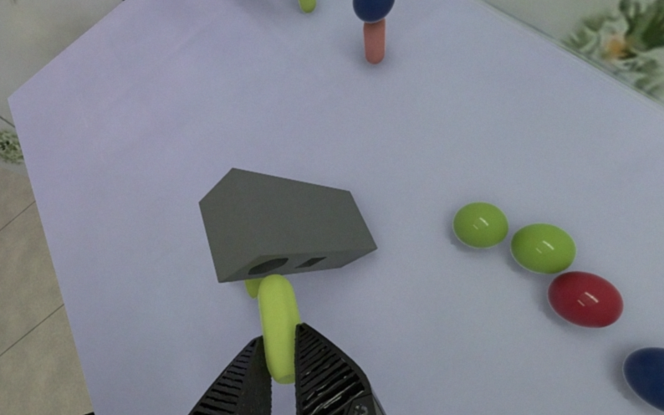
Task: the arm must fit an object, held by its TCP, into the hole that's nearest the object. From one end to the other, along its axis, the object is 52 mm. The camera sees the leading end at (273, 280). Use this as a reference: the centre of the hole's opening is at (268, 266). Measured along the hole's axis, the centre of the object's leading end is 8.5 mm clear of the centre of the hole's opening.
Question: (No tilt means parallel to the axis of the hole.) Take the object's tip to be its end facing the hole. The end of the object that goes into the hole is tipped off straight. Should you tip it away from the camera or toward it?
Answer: toward

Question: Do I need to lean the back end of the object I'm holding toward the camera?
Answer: No.

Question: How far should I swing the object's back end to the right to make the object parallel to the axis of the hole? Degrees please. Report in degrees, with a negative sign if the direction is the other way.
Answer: 7

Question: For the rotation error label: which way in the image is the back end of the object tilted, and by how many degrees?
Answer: Left, 7°

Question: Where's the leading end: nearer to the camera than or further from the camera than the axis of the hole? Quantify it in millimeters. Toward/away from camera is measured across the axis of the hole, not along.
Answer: Can't tell exactly from this view: probably between 7.0 mm nearer and 4.0 mm further. I'd look again from closer, or from another side.

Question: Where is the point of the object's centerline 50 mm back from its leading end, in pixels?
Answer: (289, 373)

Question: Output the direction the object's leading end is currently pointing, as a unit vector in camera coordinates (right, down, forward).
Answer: [-0.16, -0.67, 0.72]

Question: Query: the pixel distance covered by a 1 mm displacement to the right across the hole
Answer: 1.7

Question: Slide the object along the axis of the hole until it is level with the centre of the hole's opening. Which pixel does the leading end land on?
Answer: (268, 266)
